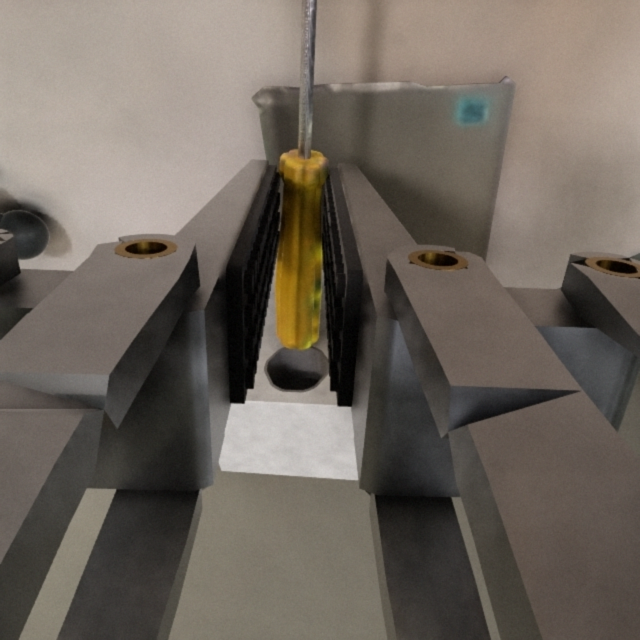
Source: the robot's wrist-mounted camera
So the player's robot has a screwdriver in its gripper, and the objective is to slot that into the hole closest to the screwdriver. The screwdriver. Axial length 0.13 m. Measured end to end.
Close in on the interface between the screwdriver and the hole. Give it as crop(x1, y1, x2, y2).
crop(170, 210, 420, 460)
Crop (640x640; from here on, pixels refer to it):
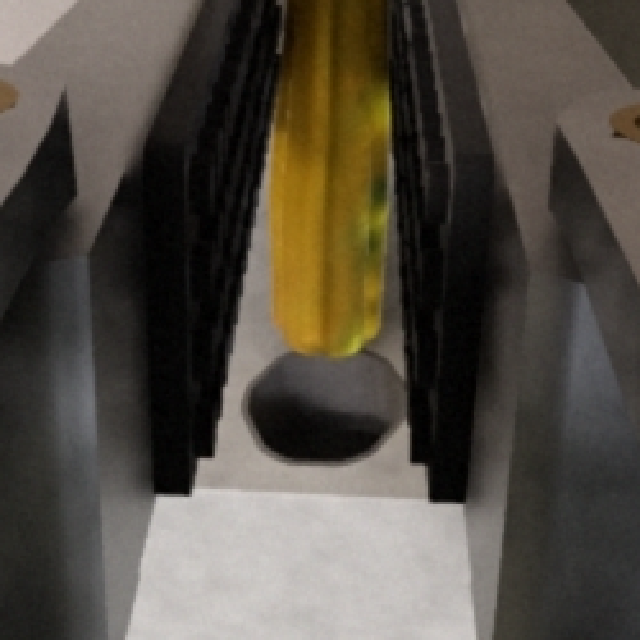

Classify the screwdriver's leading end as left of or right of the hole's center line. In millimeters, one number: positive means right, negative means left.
1.2

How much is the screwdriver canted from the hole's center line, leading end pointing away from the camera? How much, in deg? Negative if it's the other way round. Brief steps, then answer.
If it were straight, the screwdriver would be seen about 45° from end-on
It's seen about 48° from end-on
Its rear end leans 48 - 45 = 3° away from the camera, so its leading end points toward the camera
=> -3

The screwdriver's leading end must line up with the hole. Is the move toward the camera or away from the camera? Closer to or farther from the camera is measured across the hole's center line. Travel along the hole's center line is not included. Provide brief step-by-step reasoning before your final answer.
Leading end at [326, 332], hole at [325, 401]
Gap along the axis ≈ 2.5 mm
Pushed straight in, it lands at [328, 347]
Its miss has a component of 53.0 px away from the camera
Scale that way ≈ 6.19 px/mm
Offset = 53.0 / 6.19 = 8.6 mm
=> toward

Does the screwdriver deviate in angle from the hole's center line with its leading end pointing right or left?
left

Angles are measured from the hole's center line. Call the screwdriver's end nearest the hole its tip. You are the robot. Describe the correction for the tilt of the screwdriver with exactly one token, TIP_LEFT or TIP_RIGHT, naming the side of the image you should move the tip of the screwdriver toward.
TIP_RIGHT

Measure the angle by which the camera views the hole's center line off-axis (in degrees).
43

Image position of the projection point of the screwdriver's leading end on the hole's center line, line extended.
[323, 386]

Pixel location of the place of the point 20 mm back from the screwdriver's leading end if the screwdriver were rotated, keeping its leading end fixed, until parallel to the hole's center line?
[308, 202]
